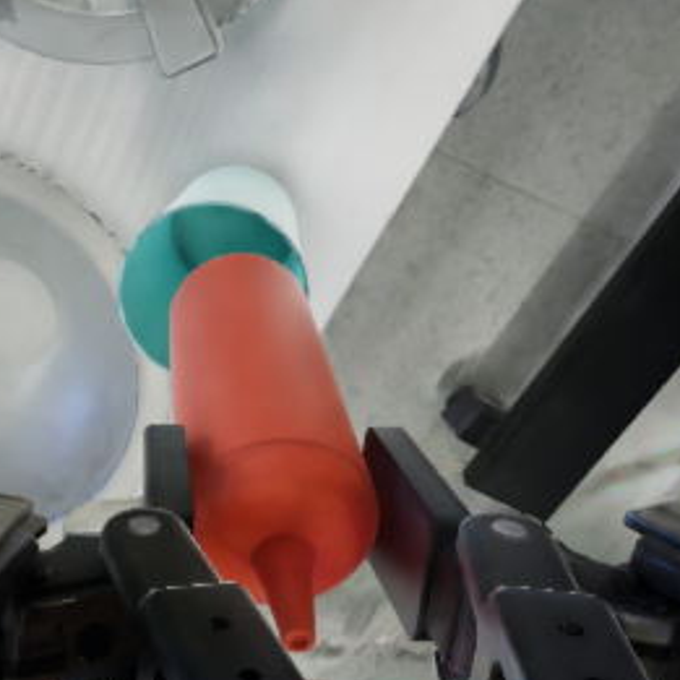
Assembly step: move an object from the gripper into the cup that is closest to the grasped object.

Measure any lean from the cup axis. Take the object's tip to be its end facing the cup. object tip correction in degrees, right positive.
10
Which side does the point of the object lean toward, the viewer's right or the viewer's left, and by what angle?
The viewer's left, 10°
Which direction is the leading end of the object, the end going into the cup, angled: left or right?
left
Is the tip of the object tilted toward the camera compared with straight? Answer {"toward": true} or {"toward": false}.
{"toward": true}
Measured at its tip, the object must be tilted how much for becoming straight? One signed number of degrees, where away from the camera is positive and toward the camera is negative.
+3°
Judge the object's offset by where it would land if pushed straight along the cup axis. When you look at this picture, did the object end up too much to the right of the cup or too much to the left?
right
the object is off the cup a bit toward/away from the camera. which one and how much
away, 1.1 mm
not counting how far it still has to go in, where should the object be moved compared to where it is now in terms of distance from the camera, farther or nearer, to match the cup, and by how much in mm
nearer, 1.1 mm
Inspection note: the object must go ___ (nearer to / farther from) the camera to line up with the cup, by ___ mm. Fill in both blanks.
Nearer to, 1.1 mm
